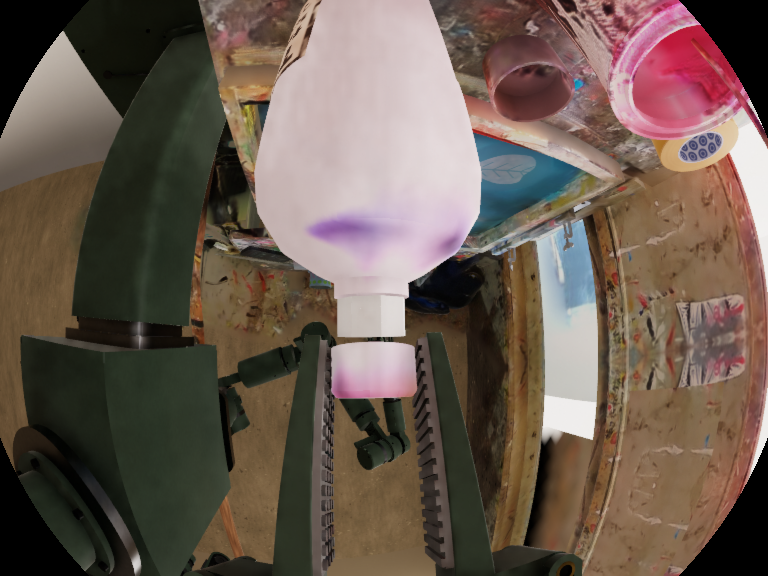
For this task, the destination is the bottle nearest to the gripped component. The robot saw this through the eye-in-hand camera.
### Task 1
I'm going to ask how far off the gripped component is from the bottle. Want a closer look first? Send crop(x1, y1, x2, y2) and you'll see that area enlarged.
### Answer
crop(310, 310, 440, 440)
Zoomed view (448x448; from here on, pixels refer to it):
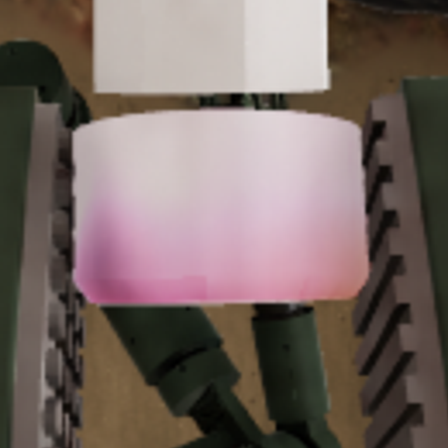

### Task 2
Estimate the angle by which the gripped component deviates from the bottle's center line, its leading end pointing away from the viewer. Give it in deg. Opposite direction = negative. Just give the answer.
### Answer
14

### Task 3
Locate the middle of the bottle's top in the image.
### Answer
[214, 91]

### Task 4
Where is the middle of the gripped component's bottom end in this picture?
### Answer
[217, 137]

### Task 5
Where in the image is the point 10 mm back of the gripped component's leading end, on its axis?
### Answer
[220, 241]

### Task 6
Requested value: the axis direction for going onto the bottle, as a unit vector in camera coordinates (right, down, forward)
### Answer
[-0.02, -0.99, 0.16]

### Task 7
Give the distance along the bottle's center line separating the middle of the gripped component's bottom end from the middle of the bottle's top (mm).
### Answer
4.5 mm

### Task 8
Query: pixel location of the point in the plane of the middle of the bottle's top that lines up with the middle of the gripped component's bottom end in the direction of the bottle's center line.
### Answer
[217, 91]

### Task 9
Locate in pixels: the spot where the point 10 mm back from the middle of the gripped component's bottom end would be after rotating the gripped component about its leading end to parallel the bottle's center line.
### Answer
[219, 240]
